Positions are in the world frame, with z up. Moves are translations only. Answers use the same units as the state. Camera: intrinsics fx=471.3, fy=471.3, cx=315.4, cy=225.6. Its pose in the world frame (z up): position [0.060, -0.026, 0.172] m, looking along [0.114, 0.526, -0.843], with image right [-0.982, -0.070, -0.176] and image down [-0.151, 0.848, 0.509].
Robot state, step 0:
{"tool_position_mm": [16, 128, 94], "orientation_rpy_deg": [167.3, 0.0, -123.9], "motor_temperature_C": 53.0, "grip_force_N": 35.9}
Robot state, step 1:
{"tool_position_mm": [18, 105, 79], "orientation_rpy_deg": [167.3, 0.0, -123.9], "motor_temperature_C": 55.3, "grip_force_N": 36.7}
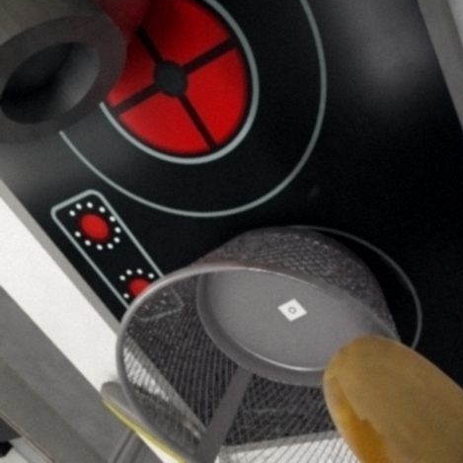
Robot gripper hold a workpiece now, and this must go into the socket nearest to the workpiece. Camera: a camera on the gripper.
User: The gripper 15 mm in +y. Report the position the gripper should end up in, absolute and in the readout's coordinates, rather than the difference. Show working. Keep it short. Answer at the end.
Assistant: Now at [18, 105, 79]
Move by [0, 15, 0]
x: 18 + 0 = 18
y: 105 + 15 = 120
z: 79 + 0 = 79
So: [18, 120, 79]
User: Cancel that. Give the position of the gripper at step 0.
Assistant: [16, 128, 94]
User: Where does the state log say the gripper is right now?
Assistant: [18, 105, 79]
